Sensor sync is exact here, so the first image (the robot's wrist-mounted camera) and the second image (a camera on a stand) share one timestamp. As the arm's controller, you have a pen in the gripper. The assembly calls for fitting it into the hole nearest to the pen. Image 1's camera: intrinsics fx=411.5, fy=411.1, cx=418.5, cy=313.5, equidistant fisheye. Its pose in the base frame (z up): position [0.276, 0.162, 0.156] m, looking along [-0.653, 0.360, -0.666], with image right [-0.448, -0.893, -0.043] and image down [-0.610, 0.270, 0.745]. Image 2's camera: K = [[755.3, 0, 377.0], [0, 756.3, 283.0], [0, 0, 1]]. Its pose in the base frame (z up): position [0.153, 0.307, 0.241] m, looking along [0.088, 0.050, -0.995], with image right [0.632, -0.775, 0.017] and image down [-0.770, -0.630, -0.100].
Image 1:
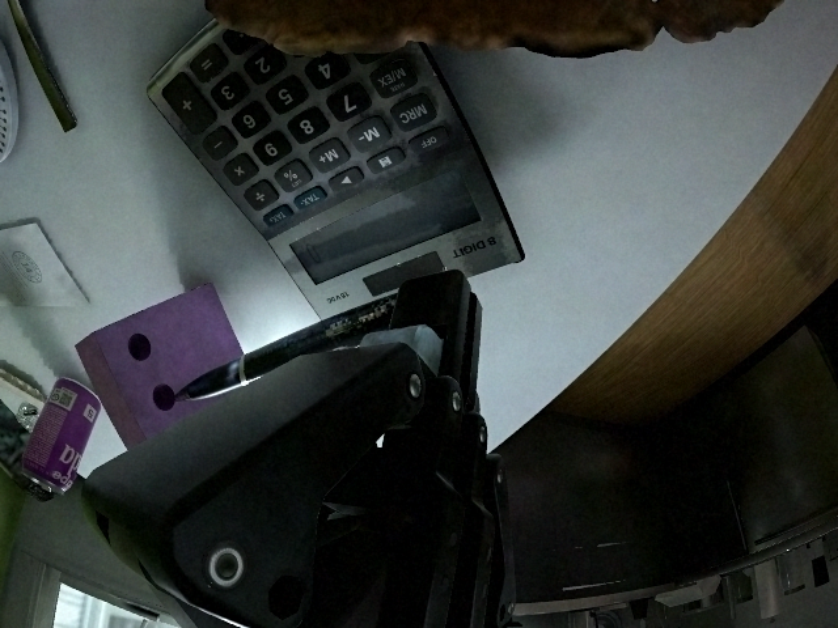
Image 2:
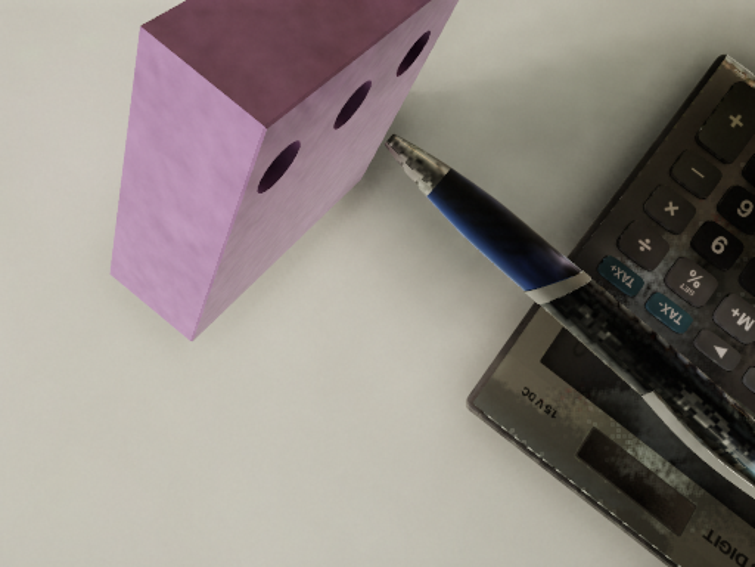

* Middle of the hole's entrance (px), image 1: (164, 397)
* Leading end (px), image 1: (176, 398)
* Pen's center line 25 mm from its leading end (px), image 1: (208, 385)
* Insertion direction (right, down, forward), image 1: [-0.89, 0.27, 0.36]
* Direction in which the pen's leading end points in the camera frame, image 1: [-0.90, 0.34, 0.28]
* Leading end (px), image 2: (389, 139)
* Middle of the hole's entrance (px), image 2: (352, 105)
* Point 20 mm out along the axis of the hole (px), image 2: (422, 161)
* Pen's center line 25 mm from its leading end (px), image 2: (474, 213)
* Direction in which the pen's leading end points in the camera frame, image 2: [-0.76, -0.65, -0.06]
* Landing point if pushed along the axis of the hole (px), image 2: (349, 106)
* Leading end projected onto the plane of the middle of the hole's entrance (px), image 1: (164, 401)
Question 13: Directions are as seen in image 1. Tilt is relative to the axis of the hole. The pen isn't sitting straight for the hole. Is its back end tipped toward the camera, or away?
Away
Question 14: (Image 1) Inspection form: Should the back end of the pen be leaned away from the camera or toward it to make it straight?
The back end should be leaned 5° toward the camera.
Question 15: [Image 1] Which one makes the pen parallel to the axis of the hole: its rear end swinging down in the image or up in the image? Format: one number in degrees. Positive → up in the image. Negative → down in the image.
-4
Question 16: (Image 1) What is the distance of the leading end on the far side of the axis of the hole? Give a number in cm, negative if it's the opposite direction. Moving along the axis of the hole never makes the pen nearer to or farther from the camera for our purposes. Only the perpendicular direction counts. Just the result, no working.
-0.02
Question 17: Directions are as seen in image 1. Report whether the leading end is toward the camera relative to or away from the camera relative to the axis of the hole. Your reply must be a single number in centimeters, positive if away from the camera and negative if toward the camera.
-0.02
